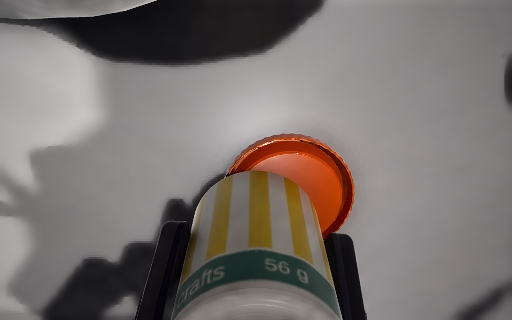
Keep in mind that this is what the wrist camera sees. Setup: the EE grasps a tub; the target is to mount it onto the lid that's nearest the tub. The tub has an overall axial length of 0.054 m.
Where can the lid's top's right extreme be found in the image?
[343, 196]

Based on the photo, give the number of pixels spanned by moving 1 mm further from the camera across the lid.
2.2

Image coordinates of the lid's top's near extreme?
[283, 151]

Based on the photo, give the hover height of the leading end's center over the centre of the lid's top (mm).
7

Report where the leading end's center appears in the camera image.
[255, 229]

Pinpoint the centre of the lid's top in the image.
[288, 202]

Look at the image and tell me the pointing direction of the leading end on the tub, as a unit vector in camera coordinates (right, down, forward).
[0.00, -0.29, 0.96]

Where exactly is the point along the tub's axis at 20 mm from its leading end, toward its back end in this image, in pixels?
[256, 263]

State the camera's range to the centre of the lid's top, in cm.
11.5 cm

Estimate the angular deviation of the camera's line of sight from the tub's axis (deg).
30.4

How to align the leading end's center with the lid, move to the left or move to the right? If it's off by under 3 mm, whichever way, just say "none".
right

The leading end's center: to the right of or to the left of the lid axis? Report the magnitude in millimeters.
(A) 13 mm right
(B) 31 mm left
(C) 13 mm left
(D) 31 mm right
C

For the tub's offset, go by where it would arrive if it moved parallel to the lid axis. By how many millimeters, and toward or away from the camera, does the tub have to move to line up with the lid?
6 mm toward the camera.

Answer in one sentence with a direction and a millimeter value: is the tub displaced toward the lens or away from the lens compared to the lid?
It is displaced 6 mm away from the lens.

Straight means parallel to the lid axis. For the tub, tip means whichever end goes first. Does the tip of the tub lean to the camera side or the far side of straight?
It leans to the far side, by 6.6°.

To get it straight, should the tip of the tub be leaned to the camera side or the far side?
Lean it 6.6° to the camera side.

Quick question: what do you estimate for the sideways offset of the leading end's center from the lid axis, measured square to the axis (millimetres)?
14
